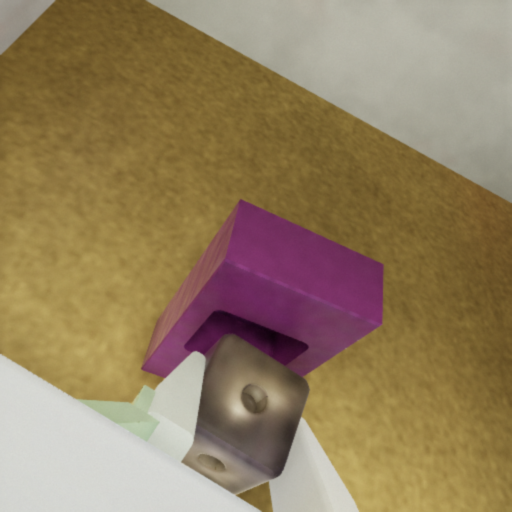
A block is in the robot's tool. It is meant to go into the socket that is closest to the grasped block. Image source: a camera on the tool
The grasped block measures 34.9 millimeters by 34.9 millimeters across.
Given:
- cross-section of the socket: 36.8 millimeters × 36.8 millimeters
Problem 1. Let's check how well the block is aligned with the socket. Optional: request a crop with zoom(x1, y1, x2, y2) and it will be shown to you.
zoom(110, 252, 370, 512)
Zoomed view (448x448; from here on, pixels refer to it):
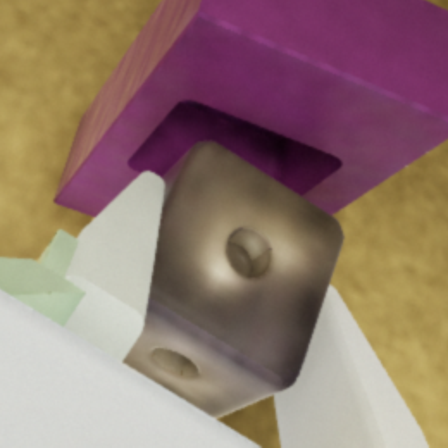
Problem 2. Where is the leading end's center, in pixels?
(242, 207)
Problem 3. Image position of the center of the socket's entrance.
(230, 164)
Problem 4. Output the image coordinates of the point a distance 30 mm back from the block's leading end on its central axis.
(185, 339)
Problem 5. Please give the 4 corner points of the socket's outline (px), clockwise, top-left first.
(183, 96), (349, 161), (269, 220), (122, 166)
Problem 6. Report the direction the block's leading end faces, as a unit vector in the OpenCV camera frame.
[0.34, -0.66, 0.67]
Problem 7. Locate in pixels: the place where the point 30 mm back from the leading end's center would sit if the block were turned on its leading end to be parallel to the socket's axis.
(214, 354)
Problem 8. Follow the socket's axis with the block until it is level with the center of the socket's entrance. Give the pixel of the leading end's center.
(249, 167)
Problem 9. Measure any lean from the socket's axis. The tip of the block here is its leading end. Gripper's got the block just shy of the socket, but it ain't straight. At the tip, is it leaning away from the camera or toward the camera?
Away
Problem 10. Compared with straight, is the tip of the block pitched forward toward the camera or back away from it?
The tip is pitched back away from the camera.
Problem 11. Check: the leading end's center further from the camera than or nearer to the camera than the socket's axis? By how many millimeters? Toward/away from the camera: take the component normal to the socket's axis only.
0.0 mm
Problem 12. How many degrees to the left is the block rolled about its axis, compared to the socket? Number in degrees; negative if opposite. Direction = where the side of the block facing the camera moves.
-1
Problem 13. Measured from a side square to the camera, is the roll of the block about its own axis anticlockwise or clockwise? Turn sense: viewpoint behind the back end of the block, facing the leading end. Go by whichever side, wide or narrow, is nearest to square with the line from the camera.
Clockwise
